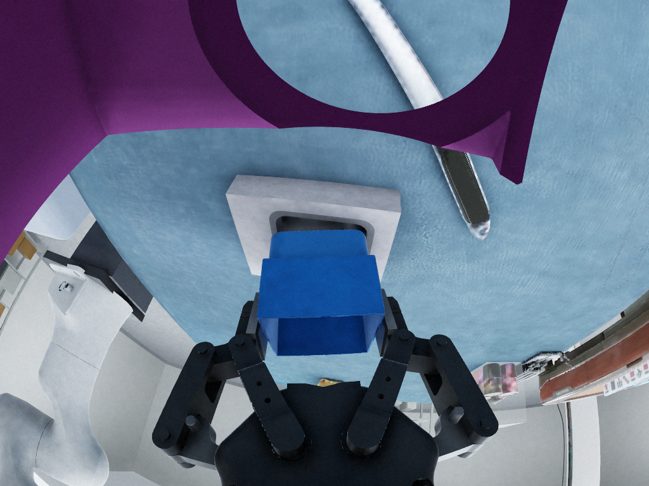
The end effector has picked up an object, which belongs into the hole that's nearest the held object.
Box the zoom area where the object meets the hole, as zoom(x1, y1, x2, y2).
zoom(240, 170, 440, 370)
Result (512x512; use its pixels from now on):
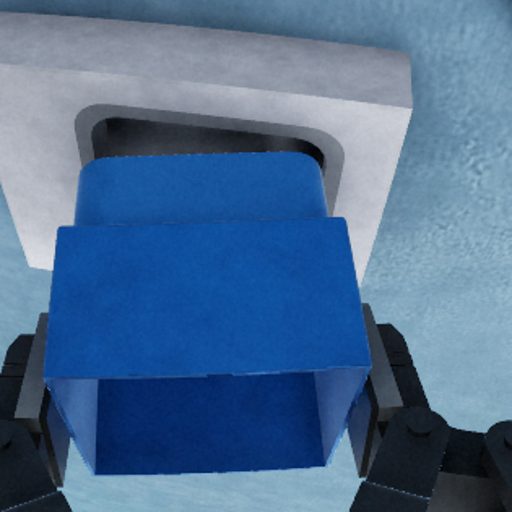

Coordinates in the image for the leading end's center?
[200, 228]

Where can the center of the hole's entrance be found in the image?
[206, 204]

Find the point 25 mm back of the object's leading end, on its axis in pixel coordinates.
[204, 309]

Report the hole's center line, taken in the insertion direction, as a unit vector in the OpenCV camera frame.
[0.16, -0.76, 0.63]

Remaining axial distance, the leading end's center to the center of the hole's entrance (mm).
10.5 mm

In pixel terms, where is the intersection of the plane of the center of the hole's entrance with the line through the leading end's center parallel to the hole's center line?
[207, 197]

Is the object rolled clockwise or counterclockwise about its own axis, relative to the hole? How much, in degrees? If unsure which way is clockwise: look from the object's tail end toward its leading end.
0.4° counterclockwise

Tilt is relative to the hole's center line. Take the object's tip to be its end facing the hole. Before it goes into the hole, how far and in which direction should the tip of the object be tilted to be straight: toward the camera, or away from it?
1.9° toward the camera

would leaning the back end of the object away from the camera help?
yes

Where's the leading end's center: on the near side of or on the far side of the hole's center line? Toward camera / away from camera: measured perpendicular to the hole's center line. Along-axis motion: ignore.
Near side

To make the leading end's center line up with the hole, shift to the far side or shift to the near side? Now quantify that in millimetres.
2.8 mm to the far side

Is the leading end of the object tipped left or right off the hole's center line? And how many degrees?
11.3° left

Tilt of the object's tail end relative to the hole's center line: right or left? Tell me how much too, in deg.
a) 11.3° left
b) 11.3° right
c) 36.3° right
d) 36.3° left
b

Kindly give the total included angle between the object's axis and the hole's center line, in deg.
11.4
